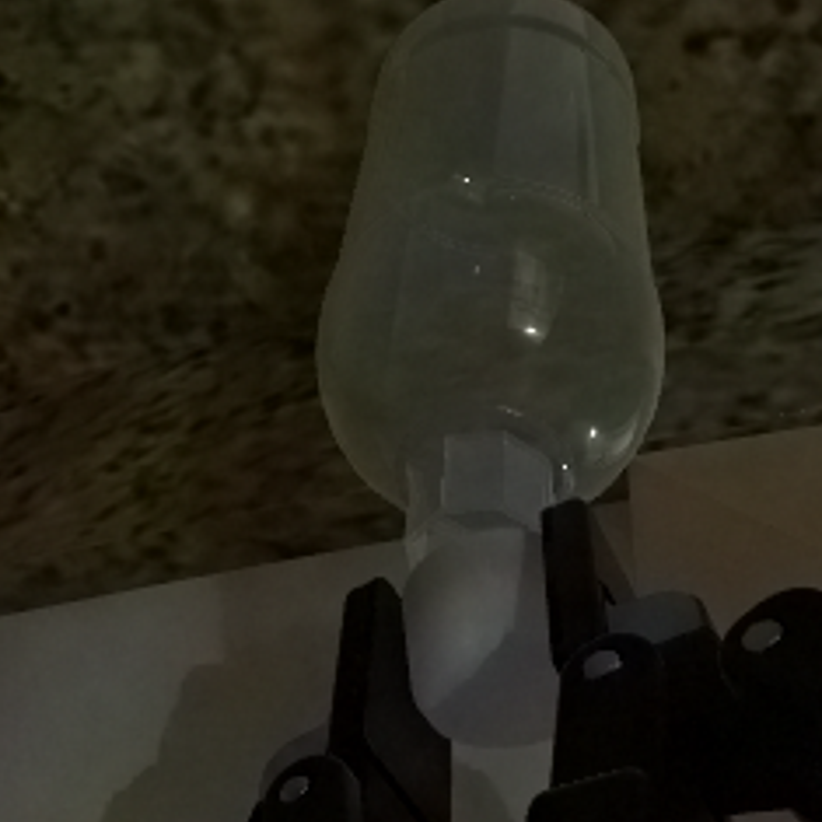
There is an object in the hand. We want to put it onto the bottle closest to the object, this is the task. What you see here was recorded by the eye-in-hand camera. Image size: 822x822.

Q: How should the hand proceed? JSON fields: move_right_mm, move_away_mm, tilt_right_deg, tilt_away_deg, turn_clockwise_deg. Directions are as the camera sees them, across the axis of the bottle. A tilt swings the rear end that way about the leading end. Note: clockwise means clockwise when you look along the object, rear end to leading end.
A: {"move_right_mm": -2.6, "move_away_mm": -5.2, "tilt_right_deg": -8, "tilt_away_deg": 0, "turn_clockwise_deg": 0}
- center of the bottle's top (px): (480, 557)
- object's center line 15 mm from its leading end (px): (508, 674)
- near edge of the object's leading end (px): (499, 527)
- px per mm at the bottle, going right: 6.9
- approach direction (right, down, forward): [-0.02, -0.78, 0.63]
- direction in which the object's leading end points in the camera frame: [-0.15, -0.77, 0.61]
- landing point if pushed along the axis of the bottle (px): (496, 582)
